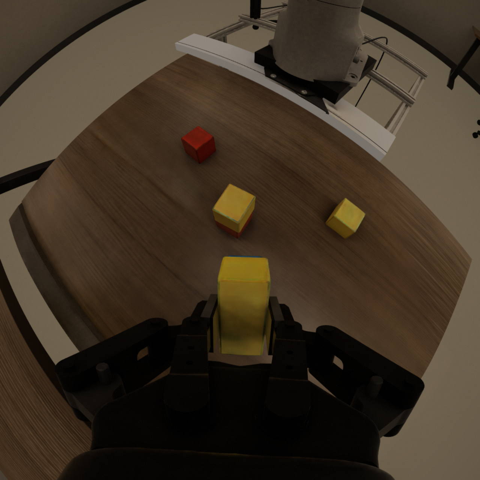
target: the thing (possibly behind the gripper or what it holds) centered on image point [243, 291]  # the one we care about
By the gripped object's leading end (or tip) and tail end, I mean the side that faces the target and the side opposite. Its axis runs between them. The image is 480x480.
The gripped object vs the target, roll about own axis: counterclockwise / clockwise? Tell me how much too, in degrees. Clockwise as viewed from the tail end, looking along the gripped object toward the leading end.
1 deg clockwise
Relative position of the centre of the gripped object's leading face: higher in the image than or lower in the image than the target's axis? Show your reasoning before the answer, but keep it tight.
Leading end at (243,296), target at (243,291)
Gap along the axis ≈ 26.6 mm
Pushed straight on, it lands at (243,297)
Its miss has a component of 5.4 px down in the image
Scale that way ≈ 1.22 px/mm
Offset = 5.4 / 1.22 = 4.4 mm
=> lower
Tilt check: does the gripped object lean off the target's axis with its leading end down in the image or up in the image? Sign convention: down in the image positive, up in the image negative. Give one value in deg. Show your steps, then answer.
Leading end at (243,296)
20 mm back along its center line: (242,313)
If it were straight, that would be at (243,295)
The difference has a component of 18.8 px down in the image
At about 1.59 px/mm, that's 18.8 / 1.59 = 11.8 mm
Its tail end leans asin(11.8 / 20) = 36° that way, so its leading end points up in the image
=> -36
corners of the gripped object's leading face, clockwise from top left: (222,255), (268,257), (261,328), (223,327)
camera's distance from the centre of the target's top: 19.5 cm
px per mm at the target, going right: 1.2
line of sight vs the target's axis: 3 deg
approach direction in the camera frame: [0.01, 0.26, 0.97]
